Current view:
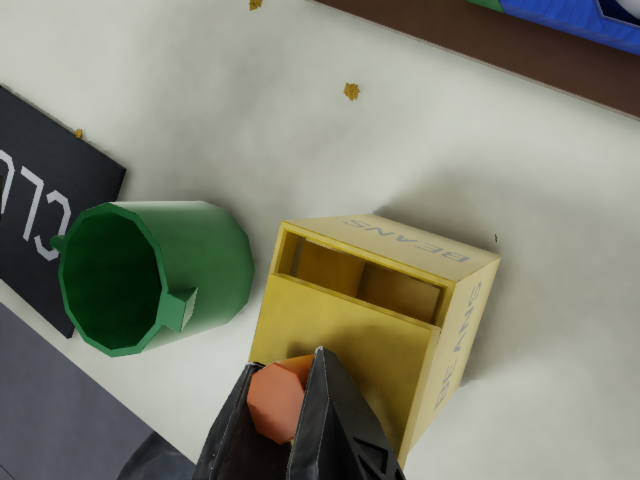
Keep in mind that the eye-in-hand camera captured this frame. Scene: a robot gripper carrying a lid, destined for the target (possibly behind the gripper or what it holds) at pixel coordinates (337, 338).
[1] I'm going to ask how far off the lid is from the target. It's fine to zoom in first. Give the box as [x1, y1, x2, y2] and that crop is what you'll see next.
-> [230, 120, 590, 480]
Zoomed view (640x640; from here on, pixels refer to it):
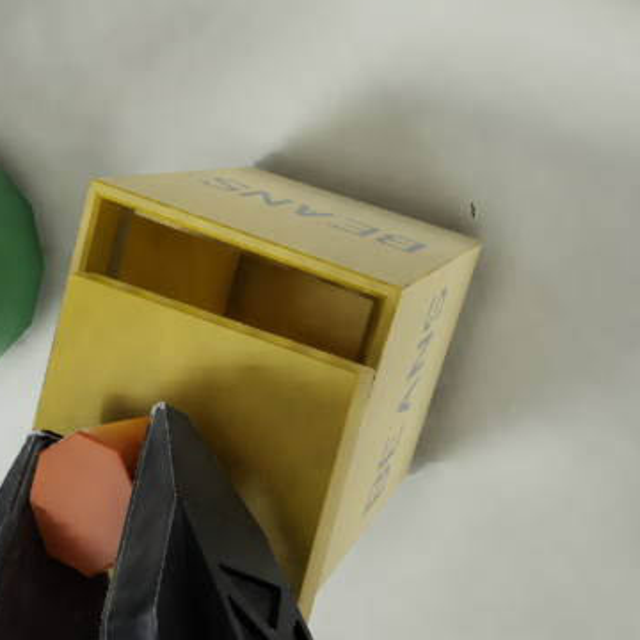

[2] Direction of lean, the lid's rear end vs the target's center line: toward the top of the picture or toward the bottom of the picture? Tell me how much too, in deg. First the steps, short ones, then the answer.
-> Leading end at (189, 470)
20 mm back along its center line: (109, 494)
If it were straight, that would be at (119, 520)
The difference has a component of 23.1 px toward the top of the picture
At about 7.78 px/mm, that's 23.1 / 7.78 = 3.0 mm
Its rear end leans asin(3.0 / 20) = 9° that way, so its leading end points toward the bottom of the picture
=> up, 9°

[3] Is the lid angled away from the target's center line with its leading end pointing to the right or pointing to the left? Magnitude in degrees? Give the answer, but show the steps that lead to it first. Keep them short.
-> Leading end at (189, 470)
20 mm back along its center line: (109, 494)
If it were straight, that would be at (119, 520)
The difference has a component of 10.7 px to the left
At about 7.07 px/mm, that's 10.7 / 7.07 = 1.5 mm
Its rear end leans asin(1.5 / 20) = 4° that way, so its leading end points to the right
=> right, 4°

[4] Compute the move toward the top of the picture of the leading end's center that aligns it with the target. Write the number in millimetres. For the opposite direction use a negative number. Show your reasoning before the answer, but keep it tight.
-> Leading end at (189, 470), target at (190, 388)
Gap along the axis ≈ 10.0 mm
Pushed straight in, it lands at (218, 450)
Its miss has a component of 57.4 px toward the bottom of the picture
Scale that way ≈ 6.4 px/mm
Offset = 57.4 / 6.4 = 9.0 mm
=> 9.0

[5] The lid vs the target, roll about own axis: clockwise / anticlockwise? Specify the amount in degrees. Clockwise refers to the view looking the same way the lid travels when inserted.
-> anticlockwise, 4°

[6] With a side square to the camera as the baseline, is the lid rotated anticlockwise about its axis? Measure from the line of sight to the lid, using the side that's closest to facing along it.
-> no

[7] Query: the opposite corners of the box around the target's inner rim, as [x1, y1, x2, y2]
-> [33, 193, 383, 598]

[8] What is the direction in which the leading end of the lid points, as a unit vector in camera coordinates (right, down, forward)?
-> [0.53, 0.08, 0.85]

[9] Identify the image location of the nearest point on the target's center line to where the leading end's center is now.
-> (160, 404)
